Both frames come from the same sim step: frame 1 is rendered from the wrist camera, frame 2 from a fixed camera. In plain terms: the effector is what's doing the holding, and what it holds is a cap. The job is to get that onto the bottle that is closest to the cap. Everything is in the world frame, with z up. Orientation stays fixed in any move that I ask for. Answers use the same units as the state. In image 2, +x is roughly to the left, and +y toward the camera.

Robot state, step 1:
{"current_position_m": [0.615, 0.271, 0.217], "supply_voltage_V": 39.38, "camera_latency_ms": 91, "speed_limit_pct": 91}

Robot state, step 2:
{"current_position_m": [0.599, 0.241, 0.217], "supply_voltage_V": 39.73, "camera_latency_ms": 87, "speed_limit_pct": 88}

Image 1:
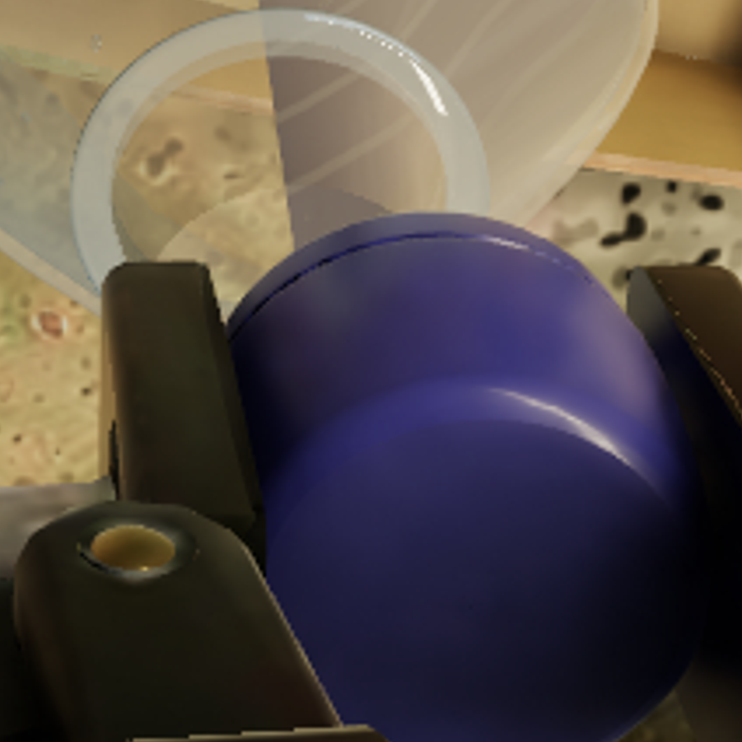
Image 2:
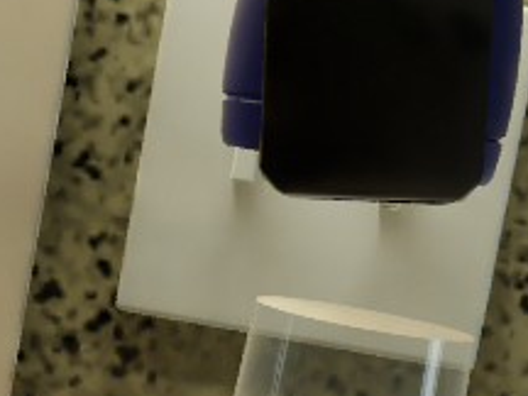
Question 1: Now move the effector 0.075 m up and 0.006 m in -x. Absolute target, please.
[0.593, 0.241, 0.292]
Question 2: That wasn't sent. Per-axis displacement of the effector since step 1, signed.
[-0.016, -0.030, 0.000]
